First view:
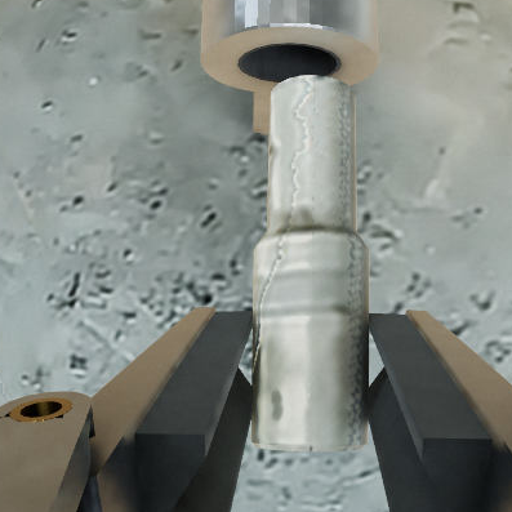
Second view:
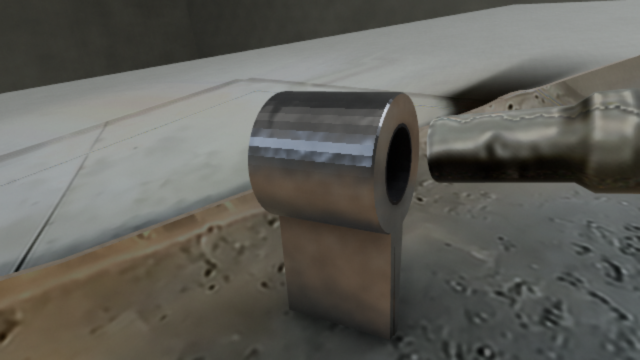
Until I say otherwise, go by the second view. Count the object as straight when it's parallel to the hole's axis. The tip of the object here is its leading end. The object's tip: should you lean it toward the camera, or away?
toward

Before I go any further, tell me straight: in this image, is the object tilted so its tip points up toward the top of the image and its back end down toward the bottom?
No

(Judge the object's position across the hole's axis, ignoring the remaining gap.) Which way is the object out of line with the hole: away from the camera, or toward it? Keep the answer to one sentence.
It is out of line away from the camera.

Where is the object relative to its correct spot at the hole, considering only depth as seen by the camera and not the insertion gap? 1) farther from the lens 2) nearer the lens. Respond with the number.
1

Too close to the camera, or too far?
Too far.

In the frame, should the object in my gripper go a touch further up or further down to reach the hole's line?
down

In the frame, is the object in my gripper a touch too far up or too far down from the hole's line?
up
